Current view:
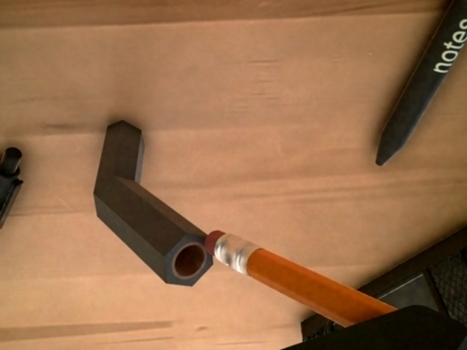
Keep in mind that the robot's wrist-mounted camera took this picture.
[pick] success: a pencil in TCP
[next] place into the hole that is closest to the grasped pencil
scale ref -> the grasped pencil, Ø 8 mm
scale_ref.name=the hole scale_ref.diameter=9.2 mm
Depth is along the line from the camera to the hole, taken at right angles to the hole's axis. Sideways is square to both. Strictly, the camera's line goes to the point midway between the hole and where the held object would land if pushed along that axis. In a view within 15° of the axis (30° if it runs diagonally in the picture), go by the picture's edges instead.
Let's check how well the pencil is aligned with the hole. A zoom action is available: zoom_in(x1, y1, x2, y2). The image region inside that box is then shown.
zoom_in(140, 130, 310, 300)
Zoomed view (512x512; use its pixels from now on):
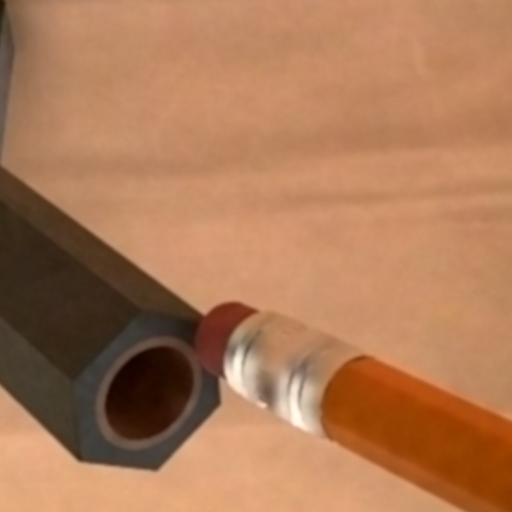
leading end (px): (221, 334)
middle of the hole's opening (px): (150, 393)
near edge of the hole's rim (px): (118, 369)
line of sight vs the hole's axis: 42°
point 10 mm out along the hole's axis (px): (210, 444)
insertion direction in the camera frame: [-0.57, -0.31, 0.76]
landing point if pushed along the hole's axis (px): (212, 327)
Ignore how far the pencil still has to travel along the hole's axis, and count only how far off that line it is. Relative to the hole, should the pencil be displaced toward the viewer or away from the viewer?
Toward the viewer
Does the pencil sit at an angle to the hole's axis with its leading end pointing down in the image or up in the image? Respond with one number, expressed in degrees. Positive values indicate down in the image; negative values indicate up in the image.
7
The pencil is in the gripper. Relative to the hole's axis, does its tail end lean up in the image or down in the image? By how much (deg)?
up, 7°
